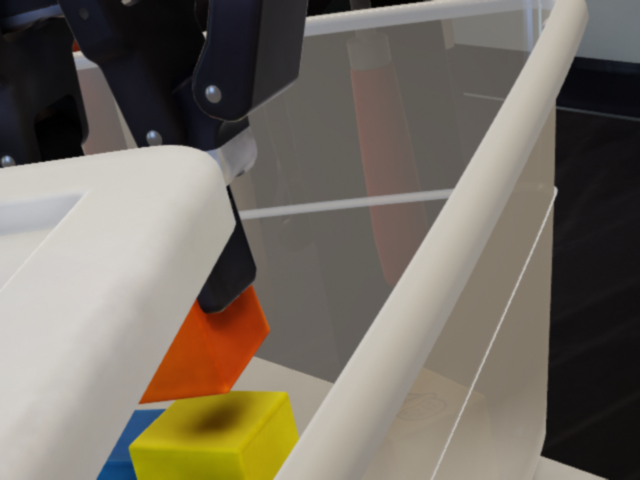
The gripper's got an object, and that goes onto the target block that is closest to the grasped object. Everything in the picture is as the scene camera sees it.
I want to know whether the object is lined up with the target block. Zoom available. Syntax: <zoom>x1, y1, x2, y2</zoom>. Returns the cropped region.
<zoom>50, 230, 300, 480</zoom>
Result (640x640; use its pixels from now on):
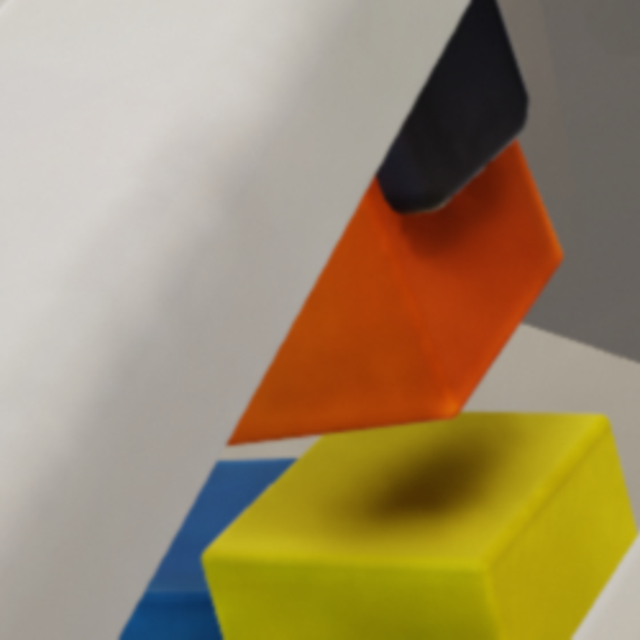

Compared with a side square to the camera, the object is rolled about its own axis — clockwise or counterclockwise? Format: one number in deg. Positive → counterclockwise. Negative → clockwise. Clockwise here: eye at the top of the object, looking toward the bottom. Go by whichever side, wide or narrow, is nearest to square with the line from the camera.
-32.2

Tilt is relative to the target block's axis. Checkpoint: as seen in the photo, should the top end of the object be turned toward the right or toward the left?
right

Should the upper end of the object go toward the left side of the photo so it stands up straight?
No

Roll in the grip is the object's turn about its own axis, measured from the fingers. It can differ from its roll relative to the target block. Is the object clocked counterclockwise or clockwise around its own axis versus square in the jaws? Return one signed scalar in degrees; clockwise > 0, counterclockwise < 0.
-4.6

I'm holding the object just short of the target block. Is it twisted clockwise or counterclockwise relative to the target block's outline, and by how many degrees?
Counterclockwise, 4.1 degrees.

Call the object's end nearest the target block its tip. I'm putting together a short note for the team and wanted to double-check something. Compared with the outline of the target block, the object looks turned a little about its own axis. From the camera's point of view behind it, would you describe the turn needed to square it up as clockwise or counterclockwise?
Clockwise

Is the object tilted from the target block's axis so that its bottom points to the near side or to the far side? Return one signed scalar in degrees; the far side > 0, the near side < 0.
1.2

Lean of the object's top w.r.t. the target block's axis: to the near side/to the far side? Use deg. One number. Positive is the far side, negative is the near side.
-1.2
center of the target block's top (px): [408, 477]
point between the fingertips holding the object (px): [312, 187]
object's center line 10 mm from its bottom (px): [346, 263]
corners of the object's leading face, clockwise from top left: [313, 291], [571, 256], [458, 423], [186, 455]
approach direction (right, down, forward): [0.19, 0.93, 0.33]
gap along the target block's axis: 13.0 mm
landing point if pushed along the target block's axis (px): [411, 476]
